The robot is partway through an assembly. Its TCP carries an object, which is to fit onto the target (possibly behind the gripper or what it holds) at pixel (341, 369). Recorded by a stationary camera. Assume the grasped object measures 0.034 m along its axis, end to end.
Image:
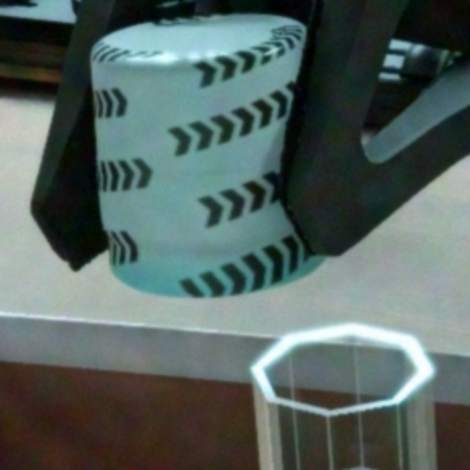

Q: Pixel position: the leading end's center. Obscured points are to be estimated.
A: (221, 262)
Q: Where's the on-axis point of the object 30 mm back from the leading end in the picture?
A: (202, 60)
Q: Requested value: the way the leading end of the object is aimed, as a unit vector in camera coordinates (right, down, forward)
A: [0.08, 0.95, 0.30]
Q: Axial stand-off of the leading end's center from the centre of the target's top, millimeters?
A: 16 mm
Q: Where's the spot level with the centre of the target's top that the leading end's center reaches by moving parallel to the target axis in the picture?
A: (231, 362)
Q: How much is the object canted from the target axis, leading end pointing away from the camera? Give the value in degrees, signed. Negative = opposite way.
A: -8
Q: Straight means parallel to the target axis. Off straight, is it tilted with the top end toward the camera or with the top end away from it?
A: Top away
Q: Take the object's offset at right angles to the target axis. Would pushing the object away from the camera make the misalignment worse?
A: Yes
